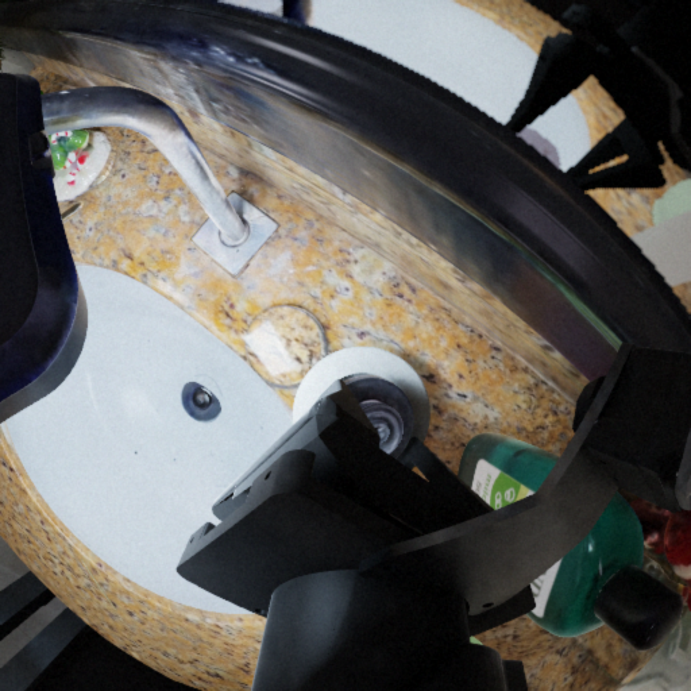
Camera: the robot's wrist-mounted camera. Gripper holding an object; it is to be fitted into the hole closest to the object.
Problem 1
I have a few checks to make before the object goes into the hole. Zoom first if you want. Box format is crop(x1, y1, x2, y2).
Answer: crop(280, 310, 450, 480)
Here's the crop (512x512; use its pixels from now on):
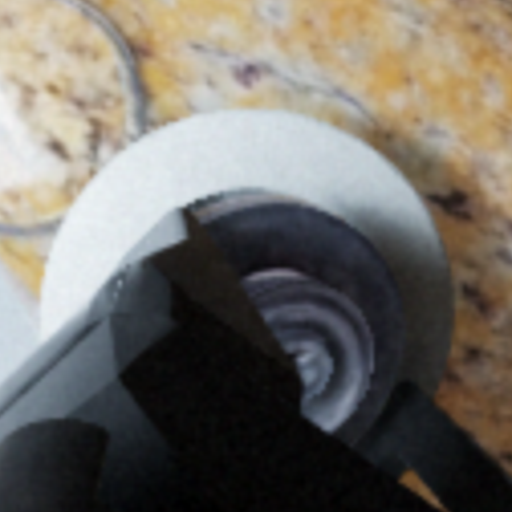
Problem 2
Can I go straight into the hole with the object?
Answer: Not yet. Tilt the object's back end 12.9° to the left and 4.1° toward the top of the picture, pivoting on its leading end. Then slide it straight in.
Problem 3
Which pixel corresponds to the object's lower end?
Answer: (260, 339)
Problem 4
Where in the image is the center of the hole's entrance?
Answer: (251, 319)
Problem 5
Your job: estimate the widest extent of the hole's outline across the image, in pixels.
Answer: 263 px
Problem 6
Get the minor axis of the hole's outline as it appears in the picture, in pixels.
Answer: 255 px
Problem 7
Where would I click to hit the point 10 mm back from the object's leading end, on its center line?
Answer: (280, 353)
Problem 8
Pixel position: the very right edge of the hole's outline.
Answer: (380, 316)
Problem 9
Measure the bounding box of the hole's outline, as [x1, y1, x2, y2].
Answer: [119, 188, 379, 445]
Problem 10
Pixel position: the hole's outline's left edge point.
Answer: (118, 319)
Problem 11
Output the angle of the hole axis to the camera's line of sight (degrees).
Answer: 10.3°
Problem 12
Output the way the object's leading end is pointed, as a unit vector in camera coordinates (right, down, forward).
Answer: [-0.26, -0.03, 0.97]
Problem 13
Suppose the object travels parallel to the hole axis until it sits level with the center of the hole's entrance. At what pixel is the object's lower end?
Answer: (249, 318)
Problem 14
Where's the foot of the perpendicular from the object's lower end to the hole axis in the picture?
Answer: (262, 340)
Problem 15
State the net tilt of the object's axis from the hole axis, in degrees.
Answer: 13.6°
